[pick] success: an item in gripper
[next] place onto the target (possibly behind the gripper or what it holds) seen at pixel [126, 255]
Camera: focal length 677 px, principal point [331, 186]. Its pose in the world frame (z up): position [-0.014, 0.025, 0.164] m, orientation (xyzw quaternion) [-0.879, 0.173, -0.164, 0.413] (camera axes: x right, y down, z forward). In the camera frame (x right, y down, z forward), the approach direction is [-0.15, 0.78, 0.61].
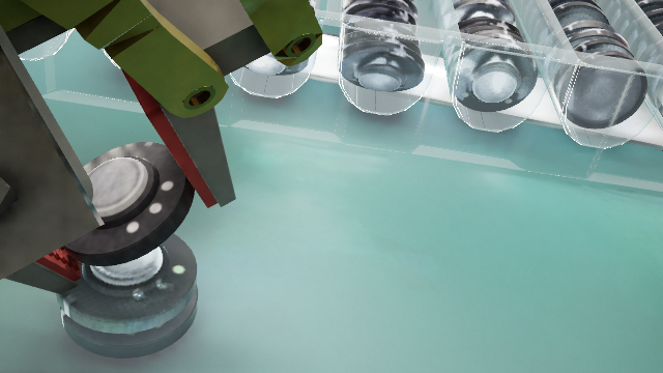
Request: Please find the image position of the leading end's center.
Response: [128, 207]

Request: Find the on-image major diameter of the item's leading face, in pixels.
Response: 147 px

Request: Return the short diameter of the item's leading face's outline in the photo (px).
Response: 94 px

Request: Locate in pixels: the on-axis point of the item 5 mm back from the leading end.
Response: [119, 195]

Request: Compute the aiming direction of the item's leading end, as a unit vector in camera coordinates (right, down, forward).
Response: [0.24, 0.63, 0.74]

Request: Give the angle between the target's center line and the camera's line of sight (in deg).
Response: 46°

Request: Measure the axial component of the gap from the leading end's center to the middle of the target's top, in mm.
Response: 12 mm

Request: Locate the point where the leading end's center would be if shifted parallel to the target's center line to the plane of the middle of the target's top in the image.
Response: [130, 241]

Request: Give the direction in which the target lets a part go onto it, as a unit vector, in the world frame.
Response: [0.00, 0.00, -1.00]

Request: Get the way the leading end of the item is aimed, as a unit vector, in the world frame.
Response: [0.43, 0.01, -0.90]

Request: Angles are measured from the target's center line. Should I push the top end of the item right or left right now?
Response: Right

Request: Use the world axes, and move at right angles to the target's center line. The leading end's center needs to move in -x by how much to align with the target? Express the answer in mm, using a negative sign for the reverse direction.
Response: 2

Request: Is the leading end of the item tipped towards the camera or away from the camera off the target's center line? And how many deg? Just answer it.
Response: Away, 6°

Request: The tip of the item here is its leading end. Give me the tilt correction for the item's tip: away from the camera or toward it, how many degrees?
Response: Toward the camera, 6°

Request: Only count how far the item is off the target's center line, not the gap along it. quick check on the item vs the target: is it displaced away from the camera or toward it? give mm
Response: away from the camera, 5 mm

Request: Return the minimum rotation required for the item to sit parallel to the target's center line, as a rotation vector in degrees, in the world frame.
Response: [-1, 25, 0]
